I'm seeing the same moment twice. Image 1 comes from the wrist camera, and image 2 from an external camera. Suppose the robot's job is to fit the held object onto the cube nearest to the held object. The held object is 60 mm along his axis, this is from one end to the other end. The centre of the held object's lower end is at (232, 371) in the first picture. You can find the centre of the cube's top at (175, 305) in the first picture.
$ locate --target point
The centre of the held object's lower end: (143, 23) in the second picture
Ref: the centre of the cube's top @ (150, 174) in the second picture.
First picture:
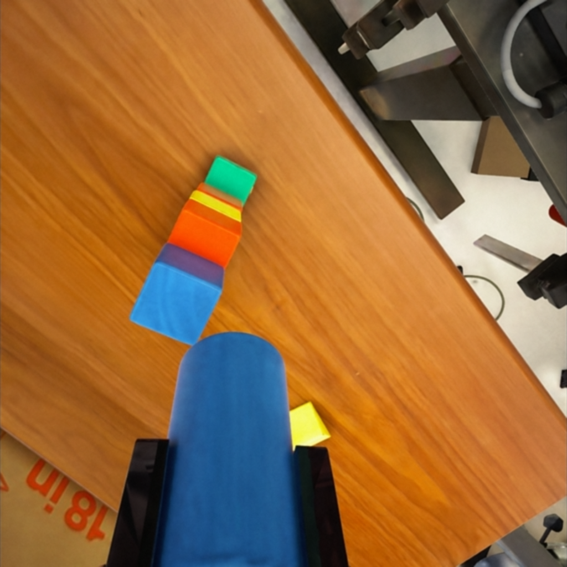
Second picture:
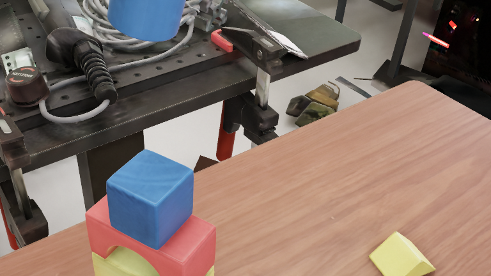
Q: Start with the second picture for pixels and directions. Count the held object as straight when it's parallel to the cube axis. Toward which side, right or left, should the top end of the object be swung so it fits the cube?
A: left
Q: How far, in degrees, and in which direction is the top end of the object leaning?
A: 12° to the right
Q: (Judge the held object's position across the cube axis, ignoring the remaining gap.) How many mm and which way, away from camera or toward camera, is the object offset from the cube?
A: 25.2 mm away from the camera.
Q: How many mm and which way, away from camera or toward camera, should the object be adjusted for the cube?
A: 25.2 mm toward the camera.
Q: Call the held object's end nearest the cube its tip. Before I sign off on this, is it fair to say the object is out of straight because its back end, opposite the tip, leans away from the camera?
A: No
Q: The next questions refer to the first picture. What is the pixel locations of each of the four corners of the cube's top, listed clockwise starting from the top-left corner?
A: (154, 259), (223, 290), (194, 348), (127, 321)
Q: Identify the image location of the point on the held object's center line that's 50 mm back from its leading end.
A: (226, 552)
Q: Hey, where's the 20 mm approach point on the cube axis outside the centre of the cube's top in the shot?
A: (168, 326)
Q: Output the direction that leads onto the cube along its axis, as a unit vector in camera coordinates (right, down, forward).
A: [-0.09, -0.34, 0.94]
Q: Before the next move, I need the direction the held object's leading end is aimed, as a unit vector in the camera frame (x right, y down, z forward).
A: [-0.07, -0.54, 0.84]
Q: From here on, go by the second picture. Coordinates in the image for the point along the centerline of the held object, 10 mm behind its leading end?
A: (147, 2)
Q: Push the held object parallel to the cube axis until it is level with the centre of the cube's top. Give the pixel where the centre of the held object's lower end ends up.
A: (148, 140)
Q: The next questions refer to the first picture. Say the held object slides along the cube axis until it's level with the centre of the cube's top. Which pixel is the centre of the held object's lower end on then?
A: (235, 292)
